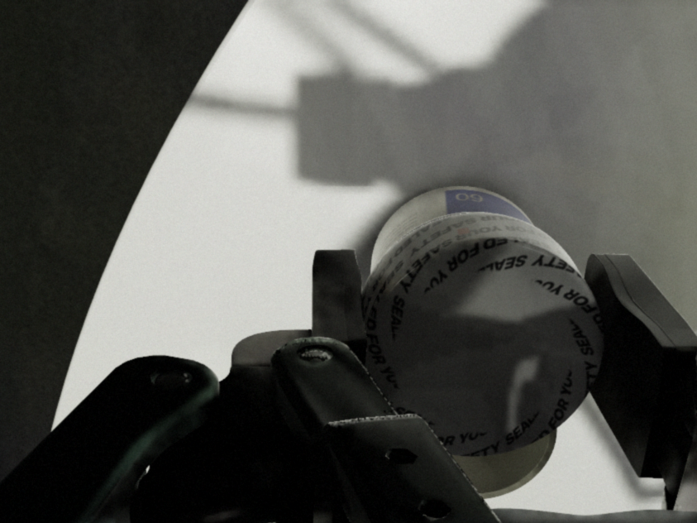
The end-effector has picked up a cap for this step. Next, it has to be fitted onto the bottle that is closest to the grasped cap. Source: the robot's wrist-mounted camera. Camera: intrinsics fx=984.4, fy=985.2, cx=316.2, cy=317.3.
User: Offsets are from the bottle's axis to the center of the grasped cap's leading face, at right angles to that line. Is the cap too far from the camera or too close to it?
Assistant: Too close to the camera, by 31.6 mm.
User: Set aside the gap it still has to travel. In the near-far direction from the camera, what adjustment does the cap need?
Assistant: Move it farther from the camera.
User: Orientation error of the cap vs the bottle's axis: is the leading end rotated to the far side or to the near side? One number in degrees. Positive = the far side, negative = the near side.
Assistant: +1.5
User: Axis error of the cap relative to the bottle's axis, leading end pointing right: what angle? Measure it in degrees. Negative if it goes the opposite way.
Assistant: -6.2
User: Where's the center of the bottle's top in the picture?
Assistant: (473, 433)
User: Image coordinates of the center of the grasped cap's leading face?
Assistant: (466, 310)
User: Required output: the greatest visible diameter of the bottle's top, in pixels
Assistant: 167 px
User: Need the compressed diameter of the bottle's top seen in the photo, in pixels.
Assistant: 137 px
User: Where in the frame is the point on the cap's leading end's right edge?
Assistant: (570, 293)
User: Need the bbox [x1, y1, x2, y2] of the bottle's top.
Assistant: [390, 362, 557, 500]
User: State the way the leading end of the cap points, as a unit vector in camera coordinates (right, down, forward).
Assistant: [-0.02, -0.42, 0.91]
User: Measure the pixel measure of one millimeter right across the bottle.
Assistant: 5.1
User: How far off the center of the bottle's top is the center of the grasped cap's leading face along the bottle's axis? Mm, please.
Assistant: 7.6 mm
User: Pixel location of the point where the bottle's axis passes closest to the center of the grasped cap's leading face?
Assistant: (475, 456)
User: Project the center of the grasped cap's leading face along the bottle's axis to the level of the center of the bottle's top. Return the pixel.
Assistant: (463, 291)
